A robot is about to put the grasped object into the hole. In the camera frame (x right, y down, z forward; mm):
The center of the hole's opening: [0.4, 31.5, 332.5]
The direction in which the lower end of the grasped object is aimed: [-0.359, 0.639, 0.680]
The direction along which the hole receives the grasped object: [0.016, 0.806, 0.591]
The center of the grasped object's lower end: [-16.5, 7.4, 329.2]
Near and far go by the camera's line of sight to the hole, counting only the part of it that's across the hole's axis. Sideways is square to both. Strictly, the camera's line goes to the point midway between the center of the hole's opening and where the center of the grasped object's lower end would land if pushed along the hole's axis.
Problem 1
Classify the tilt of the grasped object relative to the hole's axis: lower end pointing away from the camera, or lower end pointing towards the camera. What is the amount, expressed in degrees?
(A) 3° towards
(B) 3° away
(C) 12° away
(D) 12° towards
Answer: C
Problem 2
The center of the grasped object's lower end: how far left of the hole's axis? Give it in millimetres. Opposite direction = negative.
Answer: 16
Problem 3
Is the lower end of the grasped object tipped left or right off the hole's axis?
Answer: Left
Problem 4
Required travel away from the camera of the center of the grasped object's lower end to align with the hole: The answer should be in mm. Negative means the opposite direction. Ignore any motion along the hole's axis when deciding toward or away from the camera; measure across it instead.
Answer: -12
